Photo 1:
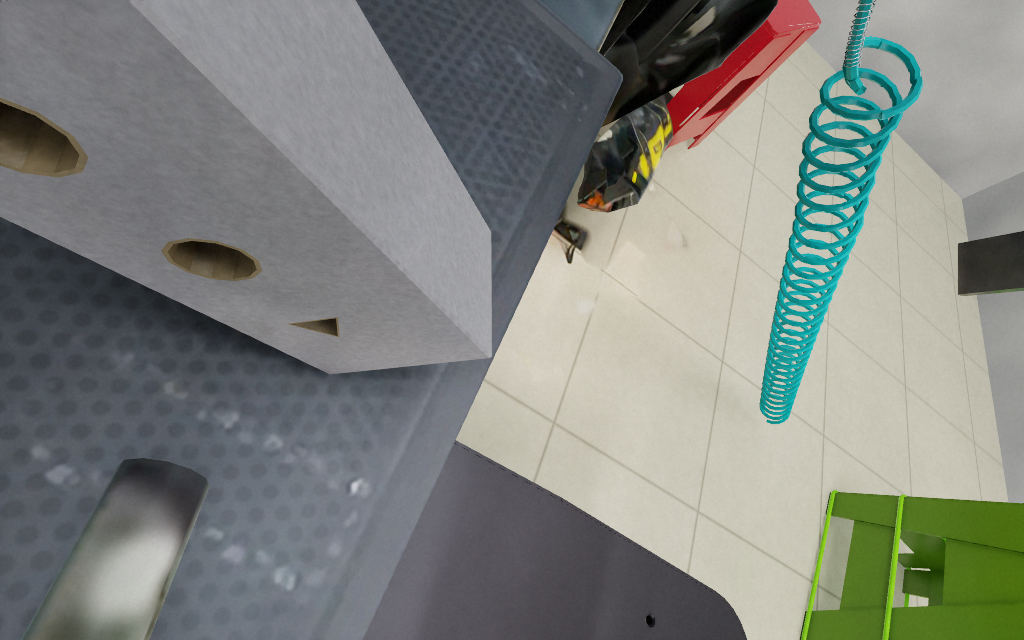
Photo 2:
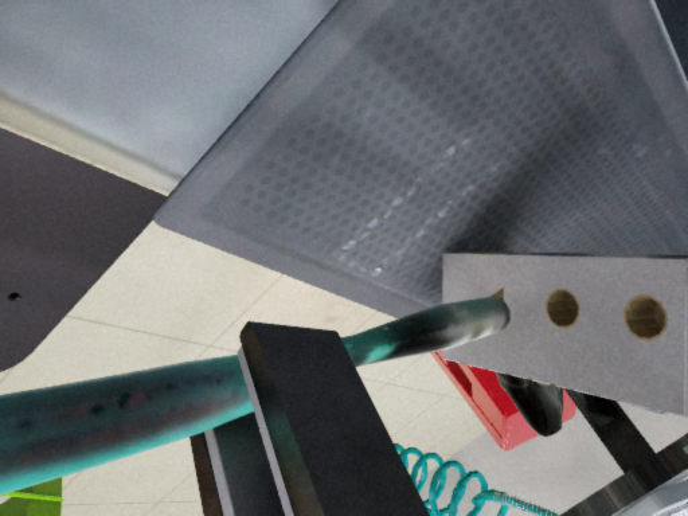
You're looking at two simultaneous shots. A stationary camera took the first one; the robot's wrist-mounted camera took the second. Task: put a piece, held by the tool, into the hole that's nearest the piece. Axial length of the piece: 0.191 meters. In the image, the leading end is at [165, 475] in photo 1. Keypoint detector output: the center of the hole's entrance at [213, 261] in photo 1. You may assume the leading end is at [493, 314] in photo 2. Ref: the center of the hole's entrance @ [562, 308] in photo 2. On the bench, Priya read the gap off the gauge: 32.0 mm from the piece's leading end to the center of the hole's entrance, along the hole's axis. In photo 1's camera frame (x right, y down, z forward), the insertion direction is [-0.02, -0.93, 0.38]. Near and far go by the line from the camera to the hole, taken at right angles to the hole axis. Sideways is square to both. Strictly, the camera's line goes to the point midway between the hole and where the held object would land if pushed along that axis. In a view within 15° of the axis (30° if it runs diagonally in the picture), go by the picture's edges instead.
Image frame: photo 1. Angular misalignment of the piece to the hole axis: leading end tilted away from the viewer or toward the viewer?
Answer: away
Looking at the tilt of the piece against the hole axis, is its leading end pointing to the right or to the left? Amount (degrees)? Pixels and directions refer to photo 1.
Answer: 13 degrees right
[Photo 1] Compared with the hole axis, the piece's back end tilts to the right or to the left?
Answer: left
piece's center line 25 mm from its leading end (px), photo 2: [452, 324]
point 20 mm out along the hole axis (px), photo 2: [520, 312]
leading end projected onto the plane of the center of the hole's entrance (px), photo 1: [211, 260]
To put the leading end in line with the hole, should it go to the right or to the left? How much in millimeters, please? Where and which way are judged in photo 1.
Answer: 0.3 mm right
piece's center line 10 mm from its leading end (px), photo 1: [126, 555]
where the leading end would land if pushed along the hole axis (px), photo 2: [562, 308]
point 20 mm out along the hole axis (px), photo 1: [186, 387]
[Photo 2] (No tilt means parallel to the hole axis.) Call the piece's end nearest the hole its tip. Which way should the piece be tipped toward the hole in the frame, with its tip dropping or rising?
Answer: dropping
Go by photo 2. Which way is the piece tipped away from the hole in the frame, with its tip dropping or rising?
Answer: rising
